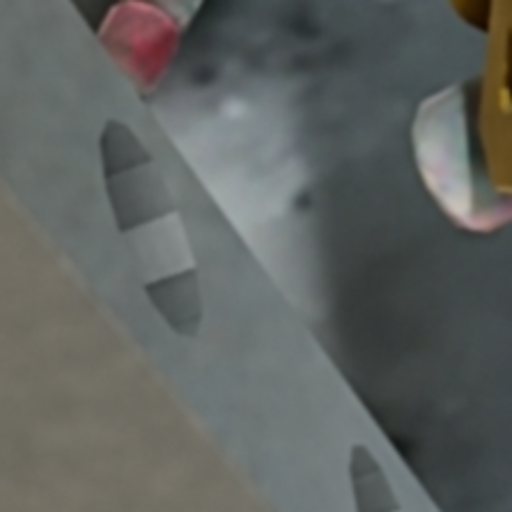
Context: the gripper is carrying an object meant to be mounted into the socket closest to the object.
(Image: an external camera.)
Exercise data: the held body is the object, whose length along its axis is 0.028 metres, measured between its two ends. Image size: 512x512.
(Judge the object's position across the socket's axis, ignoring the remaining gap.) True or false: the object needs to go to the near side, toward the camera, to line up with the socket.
False
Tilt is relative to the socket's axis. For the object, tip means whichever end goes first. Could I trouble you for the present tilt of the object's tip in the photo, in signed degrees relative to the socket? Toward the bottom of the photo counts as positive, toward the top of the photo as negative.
+6°
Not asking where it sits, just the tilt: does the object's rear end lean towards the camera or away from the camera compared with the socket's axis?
Towards
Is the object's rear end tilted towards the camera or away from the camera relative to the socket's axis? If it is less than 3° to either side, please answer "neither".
Towards
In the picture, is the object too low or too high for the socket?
It's too low in the picture.
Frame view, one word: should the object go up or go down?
up
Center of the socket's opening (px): (152, 228)
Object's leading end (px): (440, 174)
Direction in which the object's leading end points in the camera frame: [-0.85, 0.40, 0.35]
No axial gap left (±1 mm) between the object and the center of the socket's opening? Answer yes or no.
No
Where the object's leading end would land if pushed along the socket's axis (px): (146, 283)
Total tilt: 10°
